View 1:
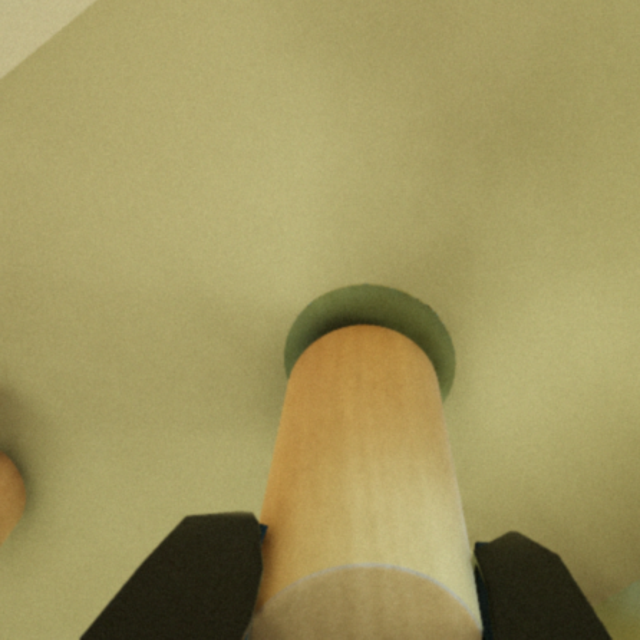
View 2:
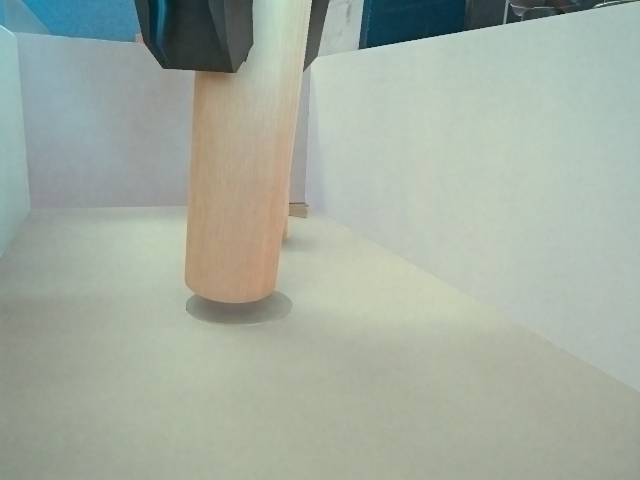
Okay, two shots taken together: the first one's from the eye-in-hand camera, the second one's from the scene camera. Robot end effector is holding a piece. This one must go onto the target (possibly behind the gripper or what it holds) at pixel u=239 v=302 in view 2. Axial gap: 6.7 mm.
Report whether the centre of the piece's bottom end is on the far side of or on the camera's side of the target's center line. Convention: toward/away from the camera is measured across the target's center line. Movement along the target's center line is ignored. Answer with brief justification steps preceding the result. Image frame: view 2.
View 2: leading end at [230, 281], target at [239, 302]
View 1: leading end at [363, 395], target at [370, 363]
Let g be the gap along the axis, d the offset away from view 2's camera, and s the offset to the right in view 2
s ≈ -3.0 mm
In view 2 it looks 6.9 mm out along the axis: 0.93 g + 0.36 d = 6.9
In view 1 it looks 0.3 mm across the axis (right is positive): -0.78 d - 0.62 s = 0.3
Solving: g = 6.6 mm, d = 2.0 mm
Answer: far side
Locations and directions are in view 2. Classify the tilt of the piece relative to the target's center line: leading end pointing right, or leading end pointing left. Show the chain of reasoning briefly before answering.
Leading end at [230, 281]
50 mm back along its center line: [244, 126]
If it were straight, that would be at [232, 122]
The difference has a component of 11.7 px right
At about 3.46 px/mm, that's 11.7 / 3.46 = 3.4 mm
Its rear end leans asin(3.4 / 50) = 4° that way, so its leading end points left
Answer: left
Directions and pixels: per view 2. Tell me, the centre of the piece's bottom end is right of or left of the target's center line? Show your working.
Leading end at [230, 281], target at [239, 302]
Gap along the axis ≈ 6.7 mm
Pushed straight on, it lands at [230, 300]
Its miss has a component of 9.3 px left
Scale that way ≈ 3.12 px/mm
Offset = 9.3 / 3.12 = 3.0 mm
Answer: left
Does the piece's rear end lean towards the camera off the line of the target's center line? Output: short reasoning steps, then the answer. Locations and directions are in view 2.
If it were straight, the piece would be seen about 71° from end-on
It's seen about 62° from end-on
Its rear end leans 71 - 62 = 9° towards the camera, so its leading end points away from the camera
Answer: yes
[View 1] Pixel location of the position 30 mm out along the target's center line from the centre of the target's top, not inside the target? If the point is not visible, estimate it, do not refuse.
[351, 442]
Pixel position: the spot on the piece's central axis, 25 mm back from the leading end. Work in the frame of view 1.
[363, 448]
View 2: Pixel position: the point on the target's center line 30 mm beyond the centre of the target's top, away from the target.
[241, 211]
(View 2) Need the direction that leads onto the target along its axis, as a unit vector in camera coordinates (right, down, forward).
[-0.05, 0.97, 0.25]
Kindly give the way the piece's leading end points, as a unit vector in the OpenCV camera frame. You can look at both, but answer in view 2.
[-0.14, 0.91, 0.38]
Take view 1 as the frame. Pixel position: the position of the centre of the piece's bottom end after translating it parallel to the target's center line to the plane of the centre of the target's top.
[367, 379]
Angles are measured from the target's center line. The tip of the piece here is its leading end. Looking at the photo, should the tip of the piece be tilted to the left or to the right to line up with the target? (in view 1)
To the right.
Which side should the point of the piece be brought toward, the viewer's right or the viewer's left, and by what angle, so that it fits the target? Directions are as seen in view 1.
The viewer's right, 5°
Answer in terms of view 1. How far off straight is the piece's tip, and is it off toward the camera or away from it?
9°, away from the camera
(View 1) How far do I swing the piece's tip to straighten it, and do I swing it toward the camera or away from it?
9°, toward the camera
